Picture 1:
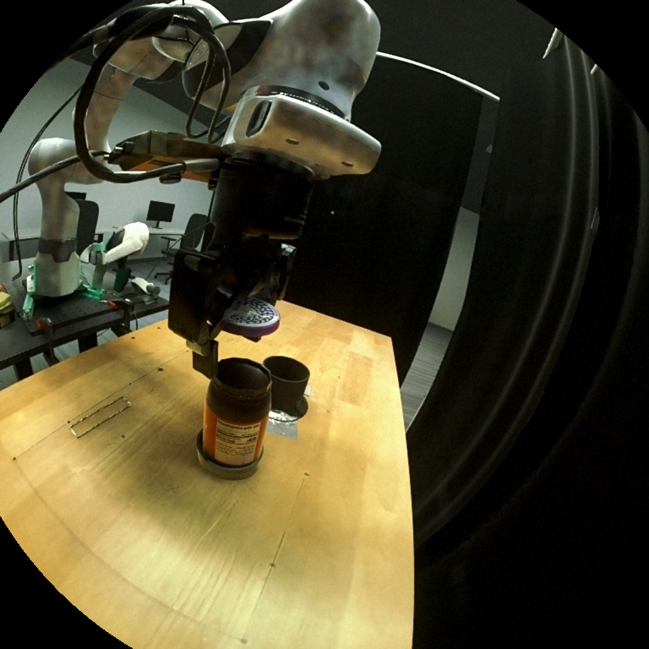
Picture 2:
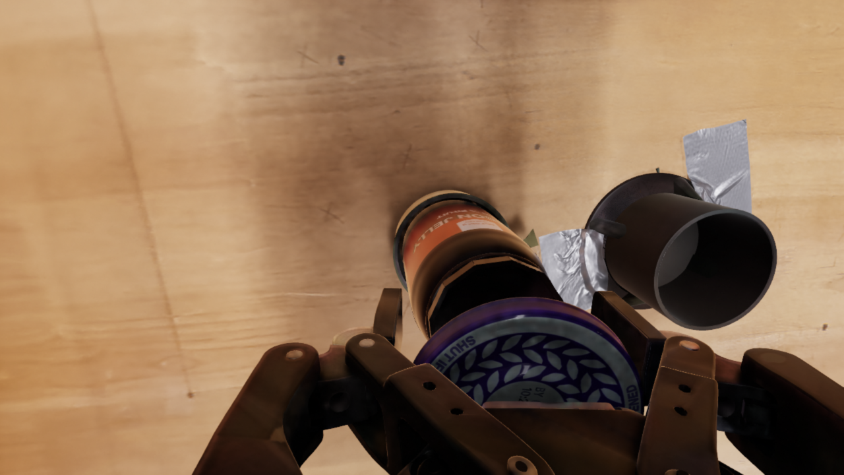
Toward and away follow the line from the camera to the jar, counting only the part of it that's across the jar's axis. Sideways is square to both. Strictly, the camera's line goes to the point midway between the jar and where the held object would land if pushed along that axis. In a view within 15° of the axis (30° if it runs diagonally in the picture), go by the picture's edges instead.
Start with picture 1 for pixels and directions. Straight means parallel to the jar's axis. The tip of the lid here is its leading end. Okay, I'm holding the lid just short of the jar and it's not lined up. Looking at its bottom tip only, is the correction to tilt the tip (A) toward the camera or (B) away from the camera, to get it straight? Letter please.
A

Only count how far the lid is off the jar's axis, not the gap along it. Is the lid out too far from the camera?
No

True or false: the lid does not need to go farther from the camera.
False

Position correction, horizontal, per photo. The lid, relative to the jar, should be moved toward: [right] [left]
Right

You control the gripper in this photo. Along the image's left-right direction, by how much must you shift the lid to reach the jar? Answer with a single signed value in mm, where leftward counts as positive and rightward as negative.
-9.8 mm
